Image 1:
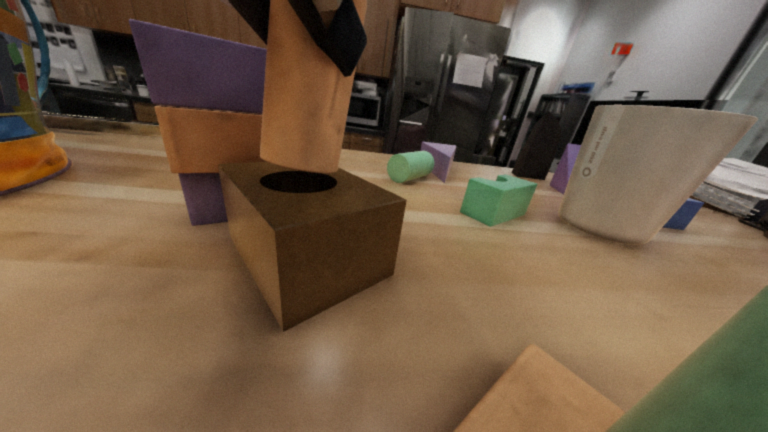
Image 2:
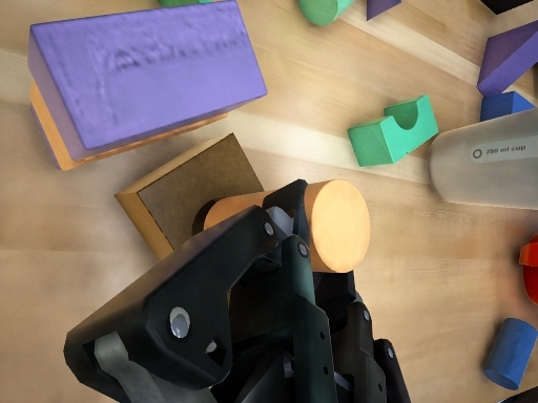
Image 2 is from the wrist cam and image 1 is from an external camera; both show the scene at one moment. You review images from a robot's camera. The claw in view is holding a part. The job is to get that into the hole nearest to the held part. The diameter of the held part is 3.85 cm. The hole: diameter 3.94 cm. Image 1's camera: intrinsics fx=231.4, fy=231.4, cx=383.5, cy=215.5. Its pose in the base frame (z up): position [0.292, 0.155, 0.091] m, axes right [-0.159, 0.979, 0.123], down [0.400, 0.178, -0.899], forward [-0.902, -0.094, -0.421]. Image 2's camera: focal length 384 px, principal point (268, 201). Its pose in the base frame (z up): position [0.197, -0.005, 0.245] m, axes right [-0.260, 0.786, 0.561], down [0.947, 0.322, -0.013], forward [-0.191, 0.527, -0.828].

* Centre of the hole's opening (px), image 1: (300, 180)
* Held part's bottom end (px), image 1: (300, 163)
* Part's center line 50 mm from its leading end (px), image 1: (314, 55)
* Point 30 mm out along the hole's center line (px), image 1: (298, 121)
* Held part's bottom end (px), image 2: (232, 231)
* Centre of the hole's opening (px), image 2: (224, 230)
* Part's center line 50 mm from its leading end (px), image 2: (298, 227)
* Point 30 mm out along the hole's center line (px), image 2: (251, 233)
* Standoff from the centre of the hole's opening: 9.3 mm
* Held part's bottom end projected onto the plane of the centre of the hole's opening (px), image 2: (224, 230)
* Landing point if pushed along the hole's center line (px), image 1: (301, 180)
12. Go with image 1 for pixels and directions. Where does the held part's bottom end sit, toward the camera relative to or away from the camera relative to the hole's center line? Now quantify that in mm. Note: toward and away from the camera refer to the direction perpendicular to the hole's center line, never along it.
Away, 0.1 mm
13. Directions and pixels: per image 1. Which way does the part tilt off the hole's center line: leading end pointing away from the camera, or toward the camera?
Toward
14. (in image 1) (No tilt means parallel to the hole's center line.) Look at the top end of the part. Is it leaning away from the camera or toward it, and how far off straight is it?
Away from the camera, 3.3 degrees
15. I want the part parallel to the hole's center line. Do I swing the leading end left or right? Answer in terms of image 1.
Right
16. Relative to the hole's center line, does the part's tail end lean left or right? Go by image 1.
Right
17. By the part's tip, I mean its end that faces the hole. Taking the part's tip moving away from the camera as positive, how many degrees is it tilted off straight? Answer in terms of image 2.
-7.0°
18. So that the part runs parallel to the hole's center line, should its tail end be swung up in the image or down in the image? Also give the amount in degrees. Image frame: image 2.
Down, 5.5°
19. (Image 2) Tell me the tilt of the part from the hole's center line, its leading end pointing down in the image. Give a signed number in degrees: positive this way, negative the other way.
+5.5
